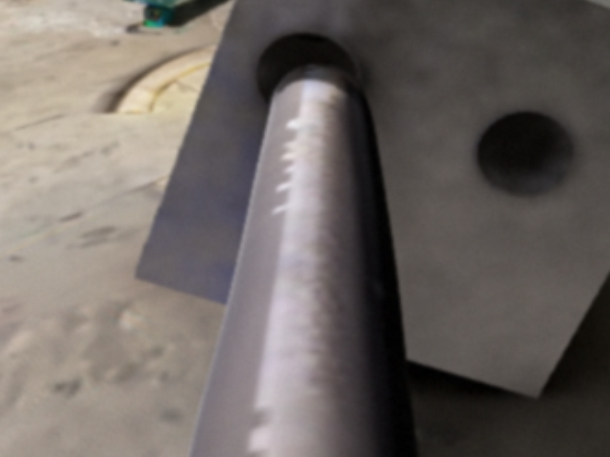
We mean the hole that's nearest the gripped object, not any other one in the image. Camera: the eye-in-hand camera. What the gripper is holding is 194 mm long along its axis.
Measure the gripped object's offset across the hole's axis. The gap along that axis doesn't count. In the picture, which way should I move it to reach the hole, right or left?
left
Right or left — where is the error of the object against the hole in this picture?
Right
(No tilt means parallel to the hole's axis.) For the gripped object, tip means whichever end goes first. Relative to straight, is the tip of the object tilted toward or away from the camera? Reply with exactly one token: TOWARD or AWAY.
AWAY
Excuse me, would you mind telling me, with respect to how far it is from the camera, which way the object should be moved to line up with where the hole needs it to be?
Nearer the camera
